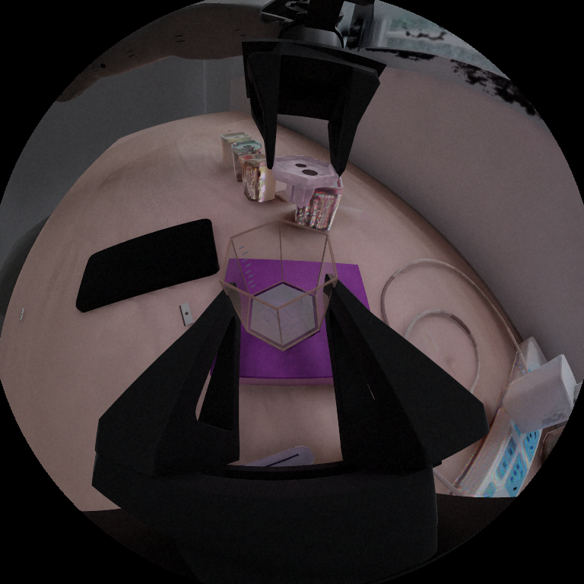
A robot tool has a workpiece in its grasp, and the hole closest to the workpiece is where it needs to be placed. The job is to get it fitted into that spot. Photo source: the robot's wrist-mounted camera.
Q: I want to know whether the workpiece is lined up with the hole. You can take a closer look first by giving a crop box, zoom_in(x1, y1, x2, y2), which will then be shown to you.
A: zoom_in(200, 240, 370, 410)
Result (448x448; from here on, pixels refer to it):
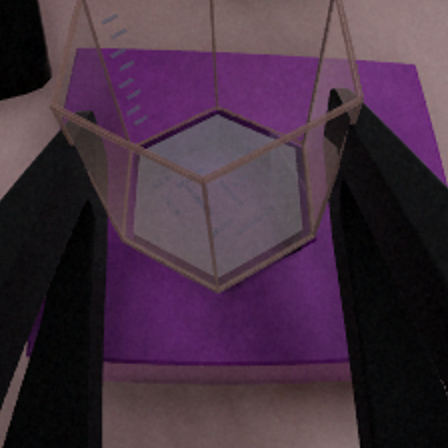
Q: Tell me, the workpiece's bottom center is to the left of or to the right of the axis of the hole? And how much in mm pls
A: 1.0 mm left
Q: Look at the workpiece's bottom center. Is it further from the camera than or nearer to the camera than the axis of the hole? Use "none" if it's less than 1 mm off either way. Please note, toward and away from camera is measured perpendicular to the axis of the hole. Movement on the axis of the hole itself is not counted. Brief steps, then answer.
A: Bottom at (217, 192), hole at (222, 191)
Gap along the axis ≈ 6.4 mm
Pushed straight in, it lands at (215, 206)
Its miss has a component of 16.0 px nearer to the camera
Scale that way ≈ 4.06 px/mm
Offset = 16.0 / 4.06 = 3.9 mm
Final answer: nearer
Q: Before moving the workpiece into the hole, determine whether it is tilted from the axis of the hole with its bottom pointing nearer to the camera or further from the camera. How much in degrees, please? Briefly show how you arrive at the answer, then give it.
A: If it were straight, the workpiece would be seen about 29° from end-on
It's seen about 30° from end-on
Its top leans 30 - 29 = 1° further from the camera, so its bottom points nearer to the camera
Final answer: 1 degree nearer
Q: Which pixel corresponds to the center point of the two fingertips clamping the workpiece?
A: (211, 125)
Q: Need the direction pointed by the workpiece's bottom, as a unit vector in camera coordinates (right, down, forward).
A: [0.00, 0.58, 0.81]
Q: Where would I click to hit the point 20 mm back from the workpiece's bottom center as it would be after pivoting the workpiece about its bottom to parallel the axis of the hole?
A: (224, 136)
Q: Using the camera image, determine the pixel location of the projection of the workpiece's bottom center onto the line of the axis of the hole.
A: (224, 176)
